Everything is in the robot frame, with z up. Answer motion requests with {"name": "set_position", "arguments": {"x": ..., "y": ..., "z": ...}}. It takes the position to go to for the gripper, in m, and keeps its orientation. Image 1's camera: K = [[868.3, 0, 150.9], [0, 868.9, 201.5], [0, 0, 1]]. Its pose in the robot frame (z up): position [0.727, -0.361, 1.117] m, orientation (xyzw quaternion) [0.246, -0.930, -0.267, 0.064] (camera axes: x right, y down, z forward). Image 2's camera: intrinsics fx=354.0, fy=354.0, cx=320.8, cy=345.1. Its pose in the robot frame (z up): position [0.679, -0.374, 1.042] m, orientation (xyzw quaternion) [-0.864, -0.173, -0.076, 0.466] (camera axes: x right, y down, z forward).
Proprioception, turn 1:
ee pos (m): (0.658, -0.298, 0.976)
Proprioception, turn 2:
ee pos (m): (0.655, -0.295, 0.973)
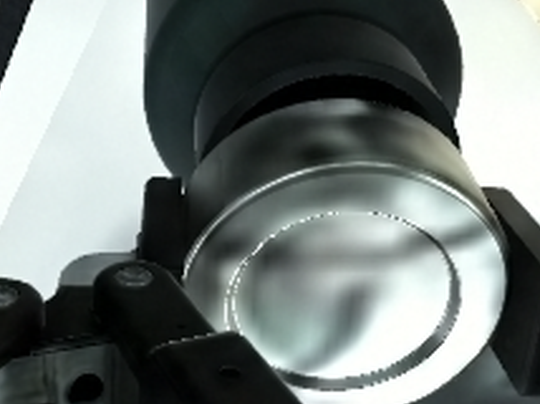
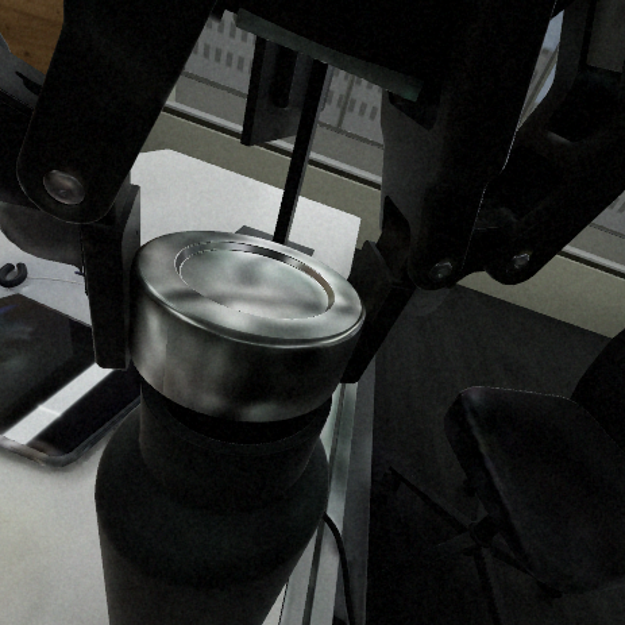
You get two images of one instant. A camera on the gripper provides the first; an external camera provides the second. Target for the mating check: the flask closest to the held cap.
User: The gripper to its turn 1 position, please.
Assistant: {"name": "set_position", "arguments": {"x": 0.658, "y": -0.298, "z": 0.976}}
